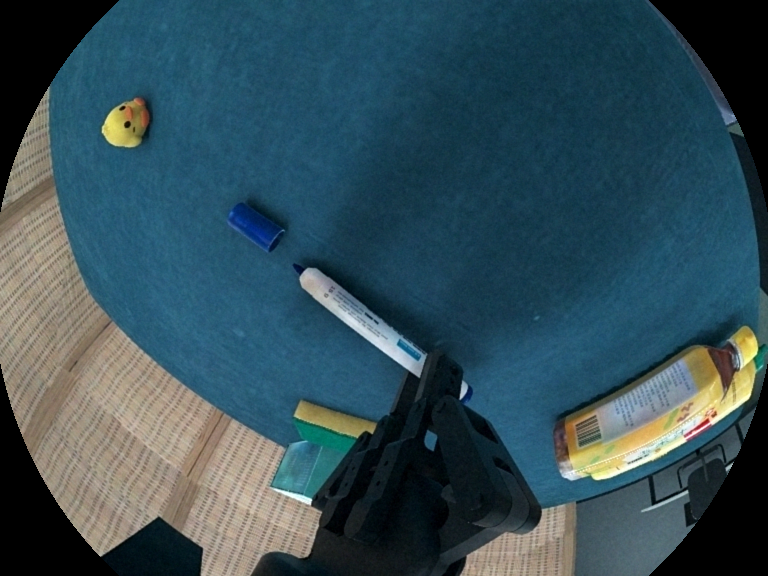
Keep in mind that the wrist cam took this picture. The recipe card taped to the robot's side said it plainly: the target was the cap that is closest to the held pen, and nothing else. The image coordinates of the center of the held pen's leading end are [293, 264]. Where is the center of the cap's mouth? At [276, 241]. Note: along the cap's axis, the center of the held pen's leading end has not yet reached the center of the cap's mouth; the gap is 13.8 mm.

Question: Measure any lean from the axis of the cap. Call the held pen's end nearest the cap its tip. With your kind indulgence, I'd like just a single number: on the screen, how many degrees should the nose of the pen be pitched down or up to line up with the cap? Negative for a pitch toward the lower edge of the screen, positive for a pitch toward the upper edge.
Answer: -5.2°
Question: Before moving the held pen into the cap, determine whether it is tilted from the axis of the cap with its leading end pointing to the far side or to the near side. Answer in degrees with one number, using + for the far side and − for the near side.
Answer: 5.1
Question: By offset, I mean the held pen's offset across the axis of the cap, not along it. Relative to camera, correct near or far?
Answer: Near
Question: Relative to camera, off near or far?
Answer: Far
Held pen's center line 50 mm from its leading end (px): [362, 320]
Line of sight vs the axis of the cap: 76.0°
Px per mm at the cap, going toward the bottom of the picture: 1.9
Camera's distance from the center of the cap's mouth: 14.9 cm
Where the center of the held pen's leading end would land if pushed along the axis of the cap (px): [273, 251]
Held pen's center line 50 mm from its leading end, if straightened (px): [366, 312]
